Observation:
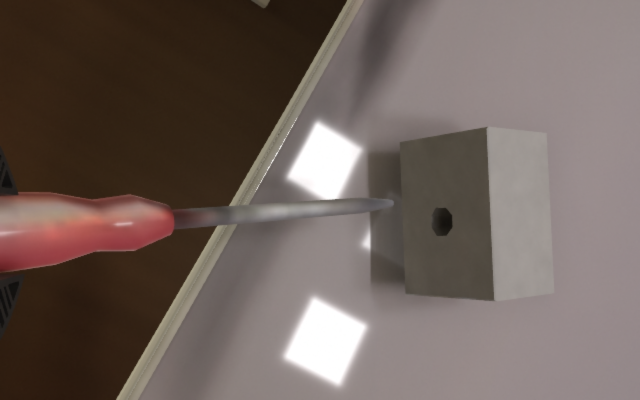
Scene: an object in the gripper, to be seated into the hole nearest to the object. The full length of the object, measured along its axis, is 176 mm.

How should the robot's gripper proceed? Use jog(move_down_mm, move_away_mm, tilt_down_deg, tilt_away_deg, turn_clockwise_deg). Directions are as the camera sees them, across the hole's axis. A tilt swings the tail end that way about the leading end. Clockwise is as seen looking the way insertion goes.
jog(7.7, -2.9, -3, 1, 0)
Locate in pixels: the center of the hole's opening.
(441, 221)
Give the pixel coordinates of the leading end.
(392, 203)
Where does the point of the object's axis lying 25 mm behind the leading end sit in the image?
(344, 206)
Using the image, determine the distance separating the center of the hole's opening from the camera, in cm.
28.5 cm
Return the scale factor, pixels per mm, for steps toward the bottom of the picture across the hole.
2.4
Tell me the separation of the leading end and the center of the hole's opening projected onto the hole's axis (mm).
25.0
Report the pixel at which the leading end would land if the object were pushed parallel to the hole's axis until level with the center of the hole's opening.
(435, 203)
